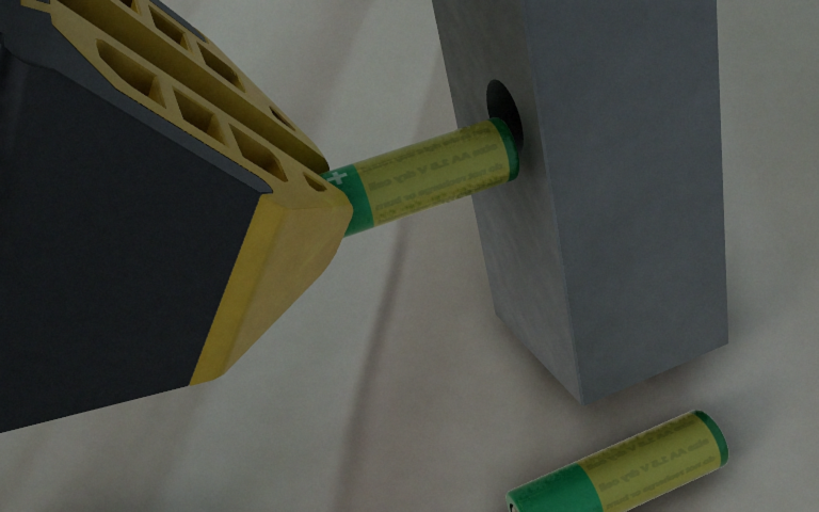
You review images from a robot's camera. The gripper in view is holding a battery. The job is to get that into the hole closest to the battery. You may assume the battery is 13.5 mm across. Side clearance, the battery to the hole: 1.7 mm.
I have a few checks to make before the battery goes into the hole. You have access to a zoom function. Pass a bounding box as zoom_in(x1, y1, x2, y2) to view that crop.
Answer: zoom_in(310, 10, 590, 290)
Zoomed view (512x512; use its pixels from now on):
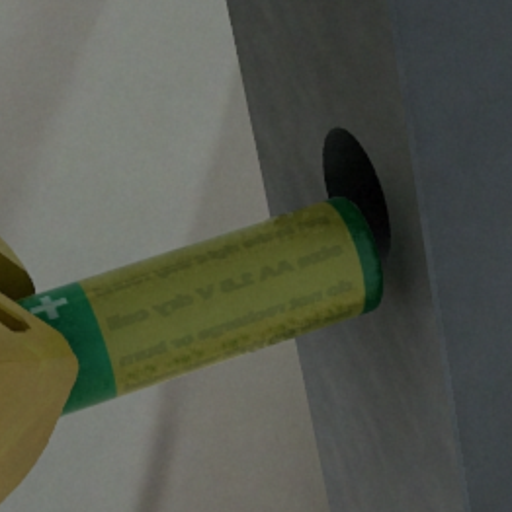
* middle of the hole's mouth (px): (355, 199)
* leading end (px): (363, 250)
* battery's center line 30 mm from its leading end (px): (115, 333)
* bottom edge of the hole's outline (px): (378, 268)
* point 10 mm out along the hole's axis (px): (276, 225)
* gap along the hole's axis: 2.0 mm
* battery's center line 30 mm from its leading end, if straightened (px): (117, 336)
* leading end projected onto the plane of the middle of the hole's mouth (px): (379, 245)
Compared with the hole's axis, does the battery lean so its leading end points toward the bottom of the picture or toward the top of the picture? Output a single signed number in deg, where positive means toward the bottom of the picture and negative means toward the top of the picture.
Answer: 1
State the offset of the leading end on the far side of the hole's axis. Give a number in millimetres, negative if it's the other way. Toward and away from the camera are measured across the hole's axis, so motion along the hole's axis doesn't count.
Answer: -2.7
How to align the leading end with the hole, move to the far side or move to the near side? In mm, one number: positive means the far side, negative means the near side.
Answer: 2.7
